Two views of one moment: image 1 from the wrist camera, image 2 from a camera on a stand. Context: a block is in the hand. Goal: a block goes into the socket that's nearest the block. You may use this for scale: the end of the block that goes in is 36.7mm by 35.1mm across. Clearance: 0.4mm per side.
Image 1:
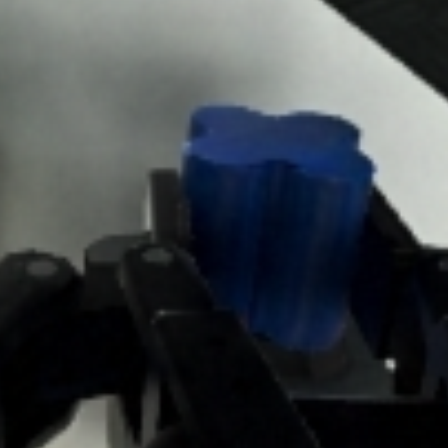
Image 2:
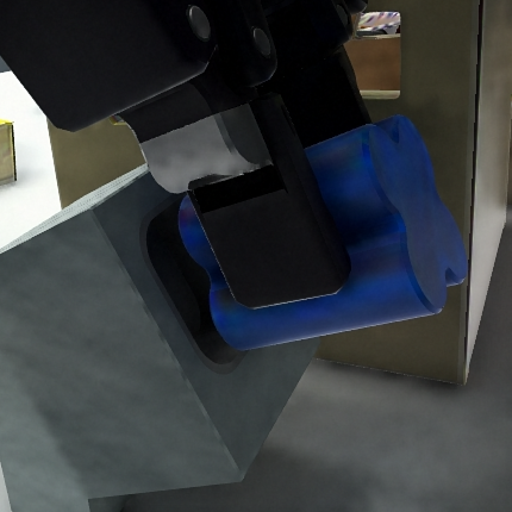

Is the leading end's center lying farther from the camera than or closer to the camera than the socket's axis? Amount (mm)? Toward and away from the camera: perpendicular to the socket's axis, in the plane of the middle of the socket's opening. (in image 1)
Closer, 0.3 mm

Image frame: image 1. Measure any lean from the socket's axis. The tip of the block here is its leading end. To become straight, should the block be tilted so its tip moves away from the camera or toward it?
It should be tilted so its tip moves away from the camera.

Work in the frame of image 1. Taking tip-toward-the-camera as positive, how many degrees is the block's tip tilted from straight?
3.6 degrees

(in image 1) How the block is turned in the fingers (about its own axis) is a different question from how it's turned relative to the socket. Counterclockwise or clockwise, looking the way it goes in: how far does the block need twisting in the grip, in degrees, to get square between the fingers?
counterclockwise, 7.4 degrees

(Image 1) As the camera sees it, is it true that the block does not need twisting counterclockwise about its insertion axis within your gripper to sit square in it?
No

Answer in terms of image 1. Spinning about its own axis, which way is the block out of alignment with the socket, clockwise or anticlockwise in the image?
It's out clockwise.
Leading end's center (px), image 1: (253, 300)
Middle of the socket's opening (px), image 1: (250, 323)
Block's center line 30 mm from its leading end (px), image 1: (269, 179)
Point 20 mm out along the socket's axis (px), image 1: (261, 250)
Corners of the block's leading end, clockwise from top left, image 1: (177, 252), (328, 268), (347, 358), (166, 337)
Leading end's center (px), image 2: (235, 260)
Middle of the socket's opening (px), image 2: (211, 270)
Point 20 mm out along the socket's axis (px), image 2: (289, 242)
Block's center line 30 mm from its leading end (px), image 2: (369, 221)
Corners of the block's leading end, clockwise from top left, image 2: (165, 202), (242, 174), (294, 309), (226, 364)
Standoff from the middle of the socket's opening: 6.7 mm
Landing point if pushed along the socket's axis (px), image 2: (211, 269)
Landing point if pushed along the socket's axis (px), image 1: (250, 323)

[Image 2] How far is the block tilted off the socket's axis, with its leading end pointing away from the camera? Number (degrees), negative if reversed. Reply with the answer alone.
-0.8
